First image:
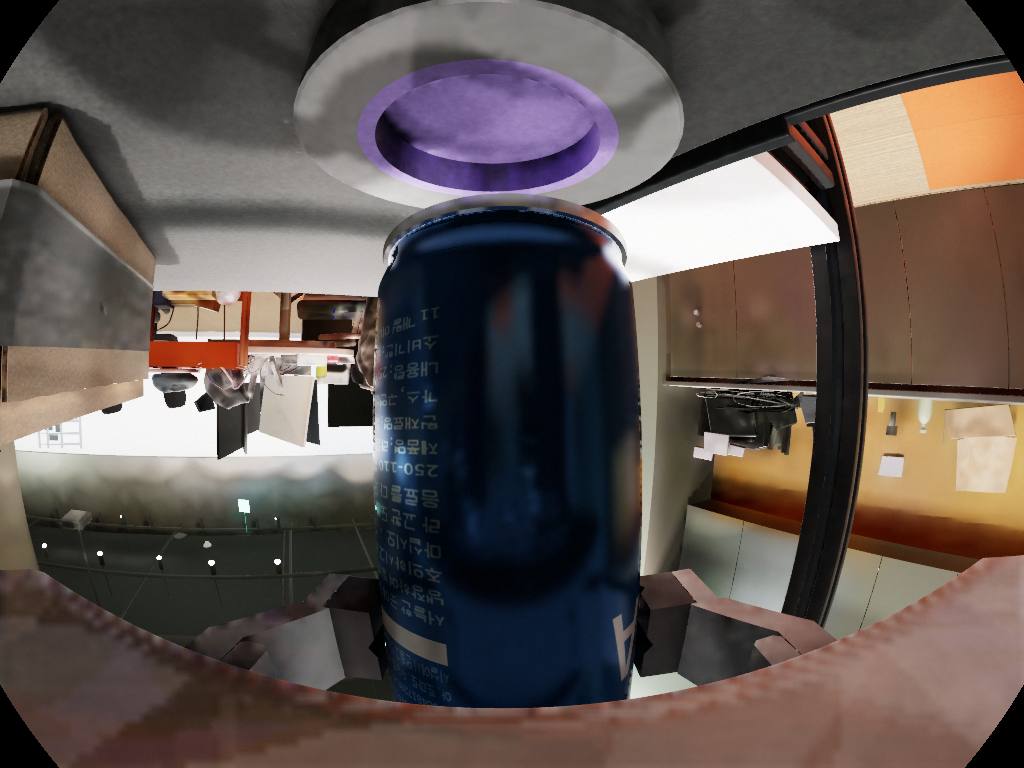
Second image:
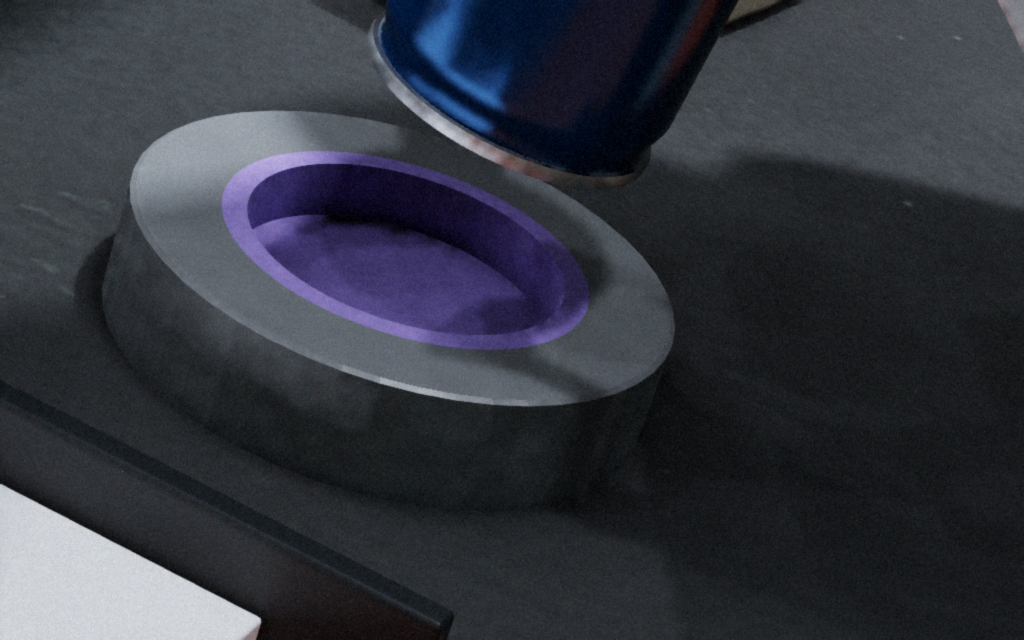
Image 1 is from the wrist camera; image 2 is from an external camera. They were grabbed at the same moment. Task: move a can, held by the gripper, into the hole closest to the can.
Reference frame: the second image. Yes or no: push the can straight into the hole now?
No. Swing the can's back end 8° left, pivoting on its leading end. Shift the can 0.9 cm left and 0.4 cm to the far side. Then slide it straight in.
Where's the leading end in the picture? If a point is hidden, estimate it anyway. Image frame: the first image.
(505, 257)
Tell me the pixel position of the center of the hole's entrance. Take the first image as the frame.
(487, 145)
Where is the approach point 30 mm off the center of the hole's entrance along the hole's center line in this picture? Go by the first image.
(483, 252)
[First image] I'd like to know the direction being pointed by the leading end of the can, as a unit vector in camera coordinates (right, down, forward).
[-0.01, -0.99, 0.12]
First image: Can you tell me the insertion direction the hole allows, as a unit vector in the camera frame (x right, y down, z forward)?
[0.02, -1.00, -0.02]
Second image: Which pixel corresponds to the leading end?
(506, 100)
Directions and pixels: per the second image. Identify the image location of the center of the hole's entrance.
(407, 246)
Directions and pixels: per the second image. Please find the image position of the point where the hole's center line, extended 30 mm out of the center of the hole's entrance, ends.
(455, 94)
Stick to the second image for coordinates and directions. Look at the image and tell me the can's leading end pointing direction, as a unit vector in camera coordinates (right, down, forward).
[-0.42, 0.79, 0.44]
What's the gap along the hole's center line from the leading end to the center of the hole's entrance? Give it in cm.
3.3 cm
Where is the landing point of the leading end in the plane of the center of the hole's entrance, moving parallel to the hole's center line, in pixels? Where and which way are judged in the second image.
(451, 270)
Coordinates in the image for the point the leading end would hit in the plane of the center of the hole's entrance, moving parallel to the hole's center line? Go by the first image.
(507, 129)
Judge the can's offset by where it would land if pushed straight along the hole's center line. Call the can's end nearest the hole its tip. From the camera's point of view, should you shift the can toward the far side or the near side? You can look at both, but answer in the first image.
The far side
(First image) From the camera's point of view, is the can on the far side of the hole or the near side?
The near side
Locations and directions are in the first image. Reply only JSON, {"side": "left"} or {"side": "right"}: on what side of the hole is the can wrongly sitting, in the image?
{"side": "right"}
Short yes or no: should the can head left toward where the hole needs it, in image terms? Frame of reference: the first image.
Yes
